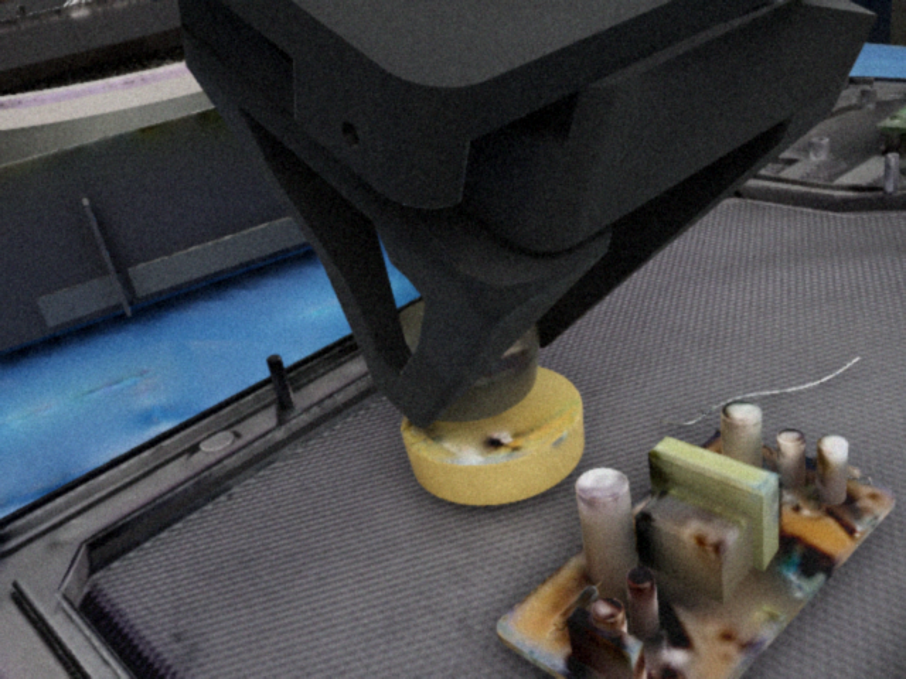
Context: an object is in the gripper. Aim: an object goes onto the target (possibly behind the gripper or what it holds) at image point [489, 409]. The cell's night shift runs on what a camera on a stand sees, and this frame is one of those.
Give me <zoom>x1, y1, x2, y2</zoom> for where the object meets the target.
<zoom>340, 220, 680, 560</zoom>
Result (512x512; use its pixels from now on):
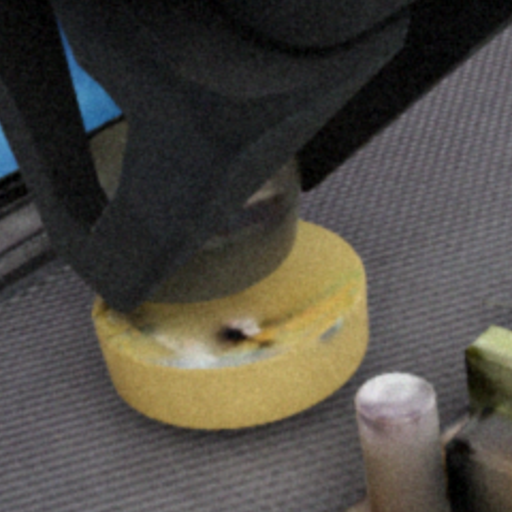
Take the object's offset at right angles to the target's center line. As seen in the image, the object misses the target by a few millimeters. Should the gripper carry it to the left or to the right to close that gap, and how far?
To the right, 4.1 mm
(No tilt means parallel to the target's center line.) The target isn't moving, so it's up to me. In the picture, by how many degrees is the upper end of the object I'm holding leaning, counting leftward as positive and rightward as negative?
-4.3°
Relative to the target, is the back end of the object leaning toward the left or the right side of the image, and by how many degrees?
Toward the right side, 4.3 degrees
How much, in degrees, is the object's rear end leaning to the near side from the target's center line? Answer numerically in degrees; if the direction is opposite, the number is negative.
8.1
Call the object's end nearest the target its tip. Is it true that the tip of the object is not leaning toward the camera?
Yes
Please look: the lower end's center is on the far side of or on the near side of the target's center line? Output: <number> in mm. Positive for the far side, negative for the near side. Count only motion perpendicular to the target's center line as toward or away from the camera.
1.1
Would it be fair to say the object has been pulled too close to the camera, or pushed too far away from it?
pushed
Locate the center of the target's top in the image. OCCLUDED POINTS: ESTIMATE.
(226, 284)
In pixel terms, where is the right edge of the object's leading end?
(297, 215)
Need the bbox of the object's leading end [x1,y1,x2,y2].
[75, 164, 297, 304]
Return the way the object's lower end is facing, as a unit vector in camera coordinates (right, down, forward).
[0.09, 0.80, 0.59]
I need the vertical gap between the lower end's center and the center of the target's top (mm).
9.4 mm
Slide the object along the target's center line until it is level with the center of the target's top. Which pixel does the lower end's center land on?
(197, 286)
